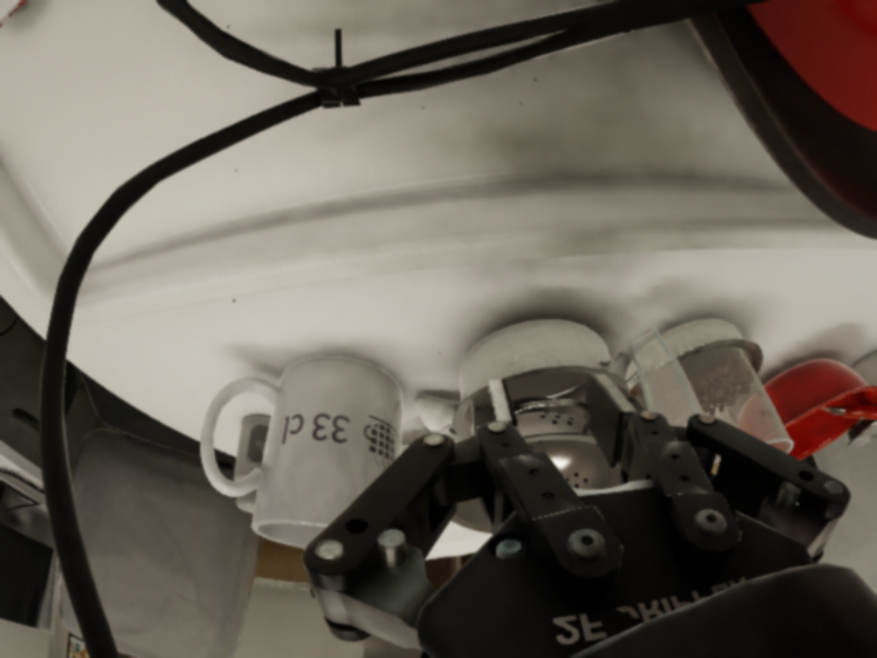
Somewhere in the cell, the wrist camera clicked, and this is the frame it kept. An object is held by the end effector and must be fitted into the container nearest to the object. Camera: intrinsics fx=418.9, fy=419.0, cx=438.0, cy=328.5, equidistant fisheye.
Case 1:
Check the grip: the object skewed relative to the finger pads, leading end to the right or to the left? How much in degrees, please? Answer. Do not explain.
0°

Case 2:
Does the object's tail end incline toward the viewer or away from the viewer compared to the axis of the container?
toward

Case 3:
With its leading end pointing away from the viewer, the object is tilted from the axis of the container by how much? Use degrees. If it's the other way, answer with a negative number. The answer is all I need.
11

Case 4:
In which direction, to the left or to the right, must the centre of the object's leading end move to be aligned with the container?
right

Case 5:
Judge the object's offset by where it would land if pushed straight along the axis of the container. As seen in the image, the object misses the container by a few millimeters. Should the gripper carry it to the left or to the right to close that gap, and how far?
To the right, 10.1 mm
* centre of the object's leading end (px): [526, 430]
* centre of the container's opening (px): [543, 418]
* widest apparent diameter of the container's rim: 162 px
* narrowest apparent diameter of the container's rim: 73 px
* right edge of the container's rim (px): [621, 403]
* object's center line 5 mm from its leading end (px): [527, 437]
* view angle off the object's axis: 54°
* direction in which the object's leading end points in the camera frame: [0.02, -0.63, 0.78]
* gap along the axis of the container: 5.6 mm
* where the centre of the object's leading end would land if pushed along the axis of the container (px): [525, 421]
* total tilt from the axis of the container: 11°
